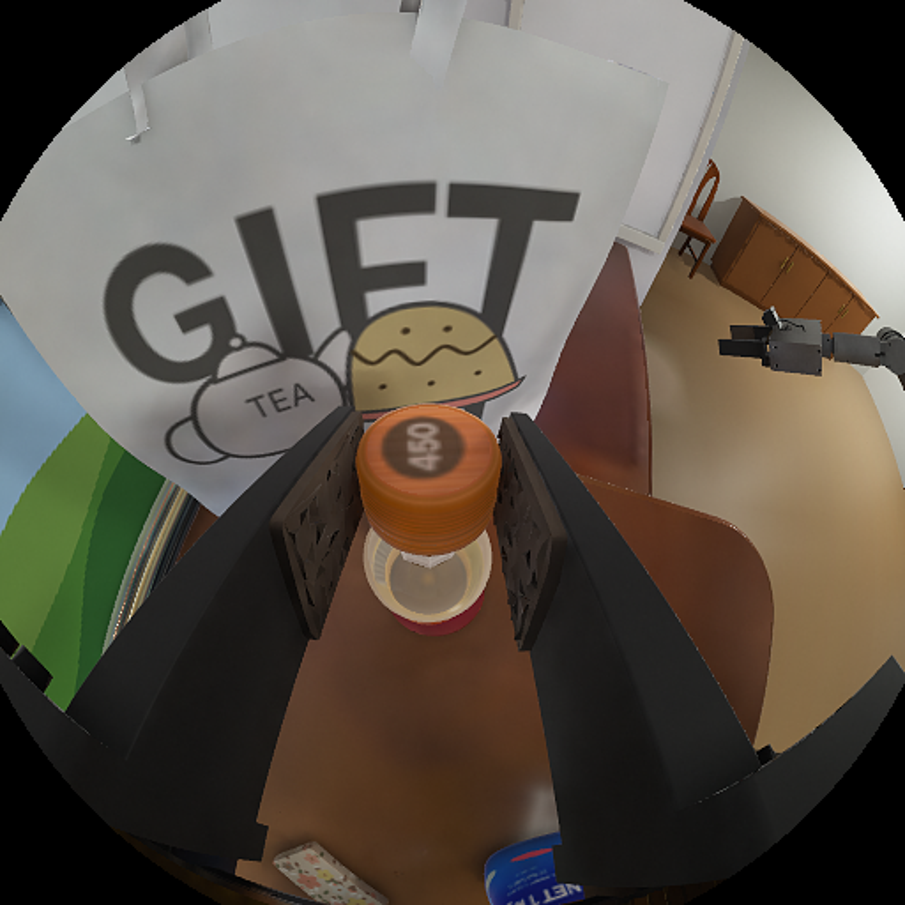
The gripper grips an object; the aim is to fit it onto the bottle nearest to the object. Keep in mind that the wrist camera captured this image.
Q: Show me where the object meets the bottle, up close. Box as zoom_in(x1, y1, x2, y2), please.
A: zoom_in(320, 400, 550, 630)
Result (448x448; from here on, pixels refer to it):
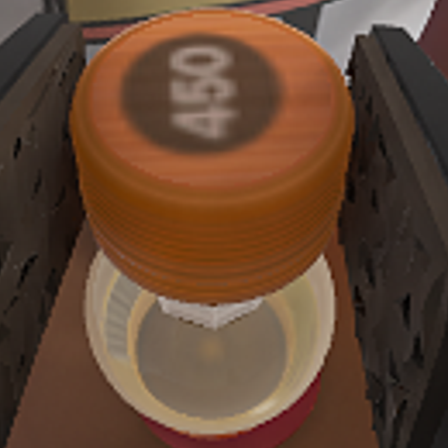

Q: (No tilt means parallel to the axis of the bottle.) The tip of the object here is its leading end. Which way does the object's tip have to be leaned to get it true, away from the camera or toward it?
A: Away

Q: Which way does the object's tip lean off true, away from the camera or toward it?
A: Toward

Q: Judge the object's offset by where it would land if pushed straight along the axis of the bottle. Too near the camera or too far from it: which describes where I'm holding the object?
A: Too near the camera.

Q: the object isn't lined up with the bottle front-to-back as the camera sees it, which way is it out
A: forward, toward the camera
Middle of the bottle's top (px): (207, 243)
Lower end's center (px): (212, 194)
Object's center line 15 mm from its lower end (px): (212, 114)
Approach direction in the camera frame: [-0.06, 0.47, 0.88]
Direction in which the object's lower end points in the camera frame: [-0.05, 0.69, 0.72]
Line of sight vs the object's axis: 36°
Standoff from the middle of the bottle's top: 3.89 cm
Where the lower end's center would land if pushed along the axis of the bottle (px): (213, 270)
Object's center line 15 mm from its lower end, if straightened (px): (212, 145)
